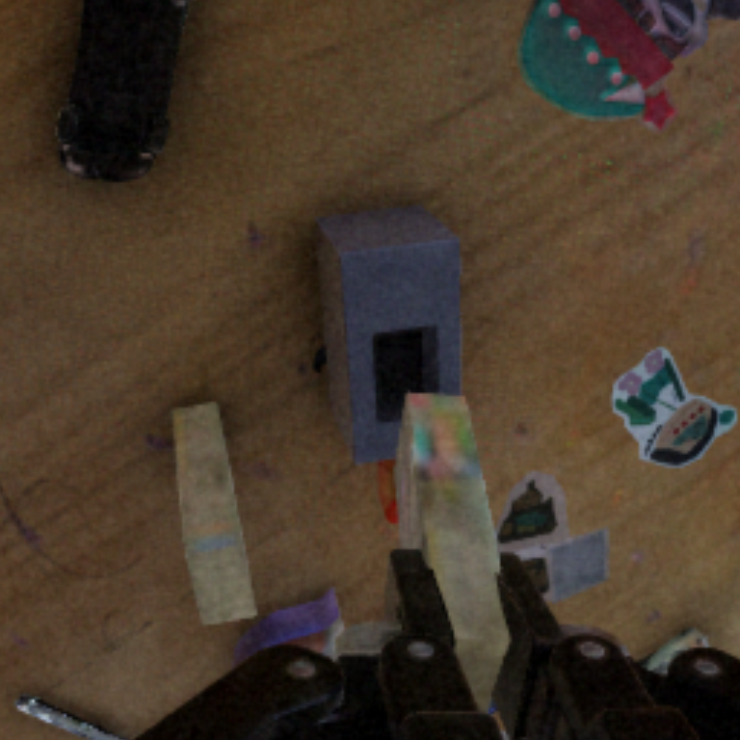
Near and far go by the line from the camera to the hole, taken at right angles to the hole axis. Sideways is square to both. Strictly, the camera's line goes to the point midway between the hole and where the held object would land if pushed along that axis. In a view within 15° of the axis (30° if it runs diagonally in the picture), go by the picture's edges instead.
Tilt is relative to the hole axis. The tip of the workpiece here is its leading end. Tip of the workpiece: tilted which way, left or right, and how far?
13° to the right
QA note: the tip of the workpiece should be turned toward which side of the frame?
Left
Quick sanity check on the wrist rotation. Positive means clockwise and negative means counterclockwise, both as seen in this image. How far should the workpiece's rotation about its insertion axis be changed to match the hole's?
-8°
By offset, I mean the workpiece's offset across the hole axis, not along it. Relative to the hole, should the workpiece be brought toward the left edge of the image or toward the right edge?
It should be brought toward the right edge.
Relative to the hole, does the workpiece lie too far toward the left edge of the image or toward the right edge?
It lies too far toward the left edge.
